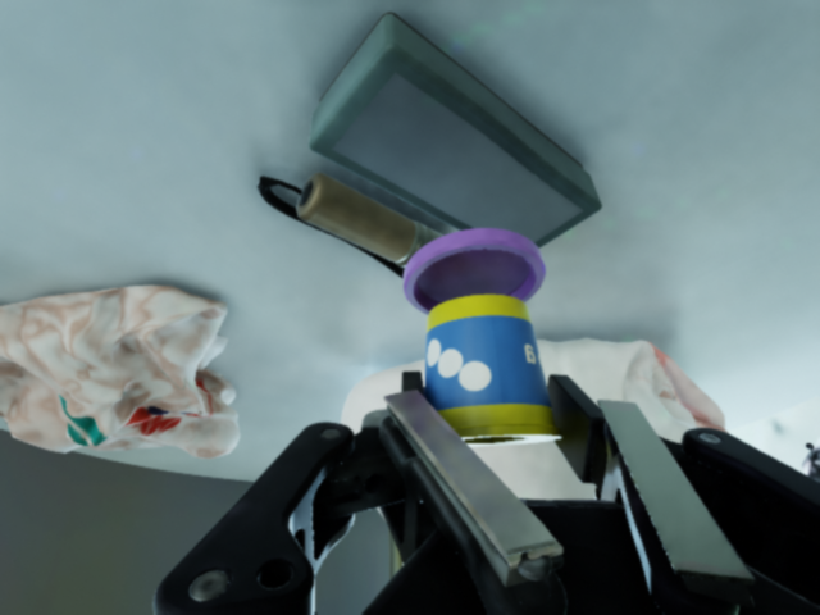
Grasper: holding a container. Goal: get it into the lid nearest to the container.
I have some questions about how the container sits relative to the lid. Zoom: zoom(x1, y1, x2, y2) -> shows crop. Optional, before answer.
zoom(280, 210, 630, 560)
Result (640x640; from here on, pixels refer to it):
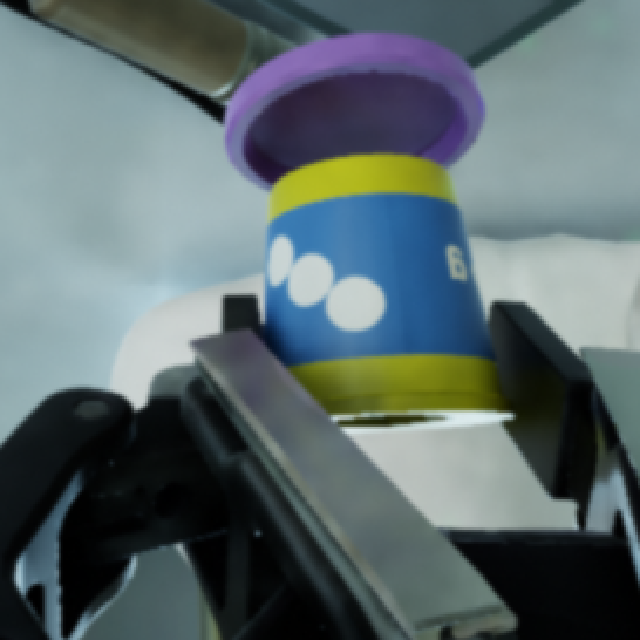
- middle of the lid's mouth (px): (353, 140)
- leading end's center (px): (358, 188)
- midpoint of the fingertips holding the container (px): (367, 337)
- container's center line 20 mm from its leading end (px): (367, 282)
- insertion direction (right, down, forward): [-0.03, -0.86, 0.52]
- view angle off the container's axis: 70°
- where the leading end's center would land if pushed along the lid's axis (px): (356, 168)
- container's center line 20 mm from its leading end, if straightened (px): (370, 276)
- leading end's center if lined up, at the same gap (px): (355, 161)
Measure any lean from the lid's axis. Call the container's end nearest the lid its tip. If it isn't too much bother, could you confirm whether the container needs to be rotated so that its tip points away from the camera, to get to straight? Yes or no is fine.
Yes
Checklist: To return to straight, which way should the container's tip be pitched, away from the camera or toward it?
The tip should be pitched 10° away from the camera.
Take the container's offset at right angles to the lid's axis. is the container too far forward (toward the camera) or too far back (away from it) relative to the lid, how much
too far back, 10.8 mm
